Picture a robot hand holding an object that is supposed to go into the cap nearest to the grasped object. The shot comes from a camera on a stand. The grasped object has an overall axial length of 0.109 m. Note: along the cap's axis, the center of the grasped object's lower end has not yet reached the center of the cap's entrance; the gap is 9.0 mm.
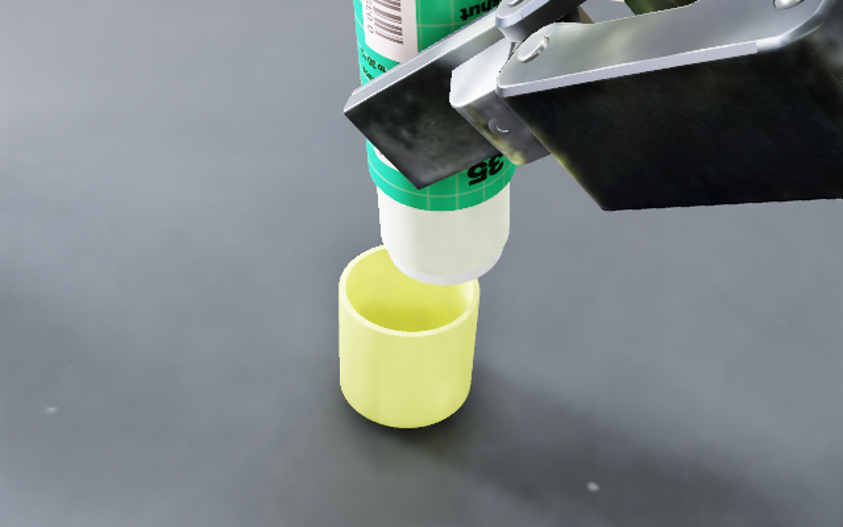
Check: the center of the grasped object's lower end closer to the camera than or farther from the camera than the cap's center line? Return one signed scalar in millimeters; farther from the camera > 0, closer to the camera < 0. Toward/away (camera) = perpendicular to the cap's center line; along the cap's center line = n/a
4
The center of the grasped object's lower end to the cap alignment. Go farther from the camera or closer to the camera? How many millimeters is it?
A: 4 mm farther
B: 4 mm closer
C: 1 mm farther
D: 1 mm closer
B
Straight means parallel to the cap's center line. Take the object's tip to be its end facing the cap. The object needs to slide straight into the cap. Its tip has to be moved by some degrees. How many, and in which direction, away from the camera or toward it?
6 degrees, toward the camera.
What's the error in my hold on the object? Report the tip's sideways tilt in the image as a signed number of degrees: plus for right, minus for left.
4°
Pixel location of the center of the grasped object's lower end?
(445, 244)
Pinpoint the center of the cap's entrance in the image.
(409, 287)
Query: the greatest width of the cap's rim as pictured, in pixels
129 px
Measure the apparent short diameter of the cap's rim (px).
86 px
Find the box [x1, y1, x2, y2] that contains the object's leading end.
[387, 204, 503, 287]
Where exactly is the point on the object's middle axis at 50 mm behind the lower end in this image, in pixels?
(438, 58)
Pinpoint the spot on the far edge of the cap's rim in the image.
(412, 245)
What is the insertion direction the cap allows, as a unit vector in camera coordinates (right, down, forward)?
[-0.04, 0.75, 0.66]
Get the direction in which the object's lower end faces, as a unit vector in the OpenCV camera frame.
[0.04, 0.68, 0.73]
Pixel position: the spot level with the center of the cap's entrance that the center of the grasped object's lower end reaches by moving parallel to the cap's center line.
(443, 276)
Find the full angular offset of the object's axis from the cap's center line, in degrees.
7°
